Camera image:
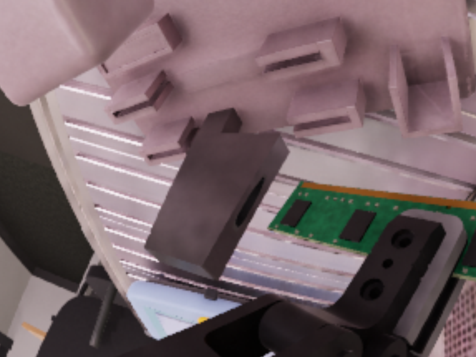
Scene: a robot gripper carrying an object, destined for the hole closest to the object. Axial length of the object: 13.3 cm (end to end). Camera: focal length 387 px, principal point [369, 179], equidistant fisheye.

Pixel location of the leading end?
[284, 205]

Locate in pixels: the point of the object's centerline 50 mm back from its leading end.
[380, 222]

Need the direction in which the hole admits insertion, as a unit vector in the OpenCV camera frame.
[-0.92, -0.07, 0.39]

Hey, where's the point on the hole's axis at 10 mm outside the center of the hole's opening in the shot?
[267, 203]

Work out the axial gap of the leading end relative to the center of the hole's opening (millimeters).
20.9 mm

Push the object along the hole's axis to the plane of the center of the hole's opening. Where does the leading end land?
[247, 200]

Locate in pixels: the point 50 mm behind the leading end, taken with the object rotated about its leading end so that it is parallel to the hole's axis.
[398, 218]

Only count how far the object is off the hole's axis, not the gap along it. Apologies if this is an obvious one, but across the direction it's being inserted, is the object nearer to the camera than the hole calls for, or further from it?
nearer

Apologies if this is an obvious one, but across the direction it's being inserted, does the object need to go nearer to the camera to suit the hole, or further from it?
further

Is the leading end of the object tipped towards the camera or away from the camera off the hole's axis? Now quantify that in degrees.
away, 15 degrees

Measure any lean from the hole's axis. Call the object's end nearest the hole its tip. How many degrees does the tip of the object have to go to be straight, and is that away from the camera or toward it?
15°, toward the camera

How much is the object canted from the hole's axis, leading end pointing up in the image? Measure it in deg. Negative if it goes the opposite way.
3

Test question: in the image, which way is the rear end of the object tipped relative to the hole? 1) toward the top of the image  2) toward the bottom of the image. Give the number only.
2
